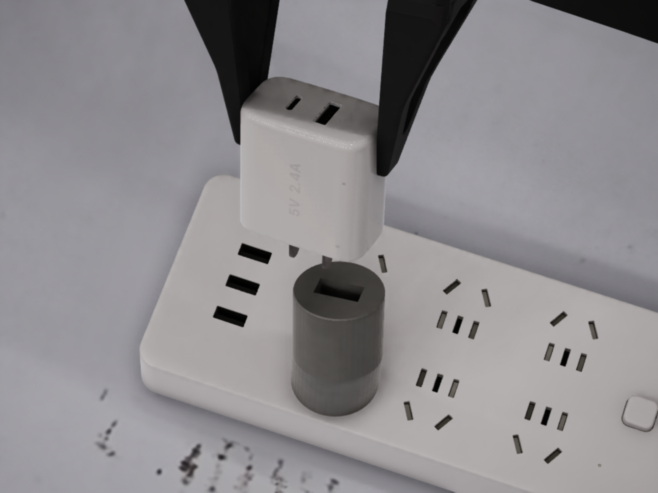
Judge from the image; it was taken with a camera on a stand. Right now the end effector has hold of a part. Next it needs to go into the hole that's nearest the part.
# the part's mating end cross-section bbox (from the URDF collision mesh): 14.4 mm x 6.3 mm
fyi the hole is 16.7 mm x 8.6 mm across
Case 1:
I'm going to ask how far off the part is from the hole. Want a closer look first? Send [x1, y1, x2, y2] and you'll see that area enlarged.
[210, 110, 460, 360]
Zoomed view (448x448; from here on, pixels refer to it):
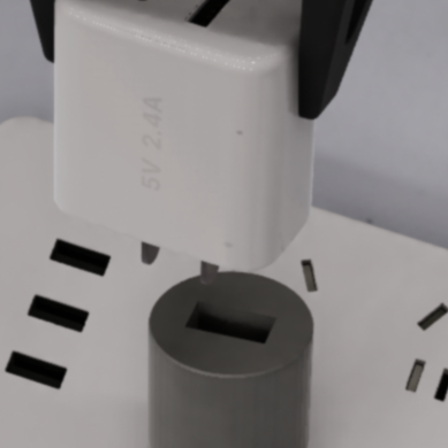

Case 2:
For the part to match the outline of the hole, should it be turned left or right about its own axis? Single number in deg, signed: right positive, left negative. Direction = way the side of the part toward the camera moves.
8.5

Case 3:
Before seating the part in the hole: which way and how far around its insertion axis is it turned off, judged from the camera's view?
clockwise 8.5°

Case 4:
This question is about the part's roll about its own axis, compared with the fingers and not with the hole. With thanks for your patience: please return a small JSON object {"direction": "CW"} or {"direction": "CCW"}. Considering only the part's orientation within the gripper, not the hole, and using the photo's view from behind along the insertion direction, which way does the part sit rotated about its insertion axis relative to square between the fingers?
{"direction": "CW"}

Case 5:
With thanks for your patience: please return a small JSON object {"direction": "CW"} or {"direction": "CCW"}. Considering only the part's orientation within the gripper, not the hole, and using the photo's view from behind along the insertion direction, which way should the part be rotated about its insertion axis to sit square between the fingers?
{"direction": "CCW"}

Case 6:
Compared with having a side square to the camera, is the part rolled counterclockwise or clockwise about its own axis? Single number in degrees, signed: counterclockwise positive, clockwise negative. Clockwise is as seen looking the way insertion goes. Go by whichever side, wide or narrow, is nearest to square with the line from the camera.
-25.7

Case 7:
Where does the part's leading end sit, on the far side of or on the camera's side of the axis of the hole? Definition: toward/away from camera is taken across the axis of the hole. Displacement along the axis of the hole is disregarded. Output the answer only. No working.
Camera's side

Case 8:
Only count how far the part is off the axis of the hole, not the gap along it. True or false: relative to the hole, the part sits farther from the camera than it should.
False

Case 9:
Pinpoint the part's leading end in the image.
(180,271)

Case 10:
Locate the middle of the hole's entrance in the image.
(231,322)

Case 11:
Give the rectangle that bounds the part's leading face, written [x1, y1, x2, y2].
[141, 253, 218, 289]

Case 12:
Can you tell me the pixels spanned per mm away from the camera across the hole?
3.2

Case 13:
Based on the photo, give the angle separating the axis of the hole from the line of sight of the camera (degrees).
50.4°

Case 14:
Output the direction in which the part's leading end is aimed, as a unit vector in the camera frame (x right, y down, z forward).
[-0.02, 0.78, 0.62]

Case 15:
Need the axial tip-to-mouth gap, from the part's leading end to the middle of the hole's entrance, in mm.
14.7 mm

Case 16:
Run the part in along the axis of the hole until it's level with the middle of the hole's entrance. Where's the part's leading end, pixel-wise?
(179,328)

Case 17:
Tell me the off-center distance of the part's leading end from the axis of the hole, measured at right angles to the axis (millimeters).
10.5 mm
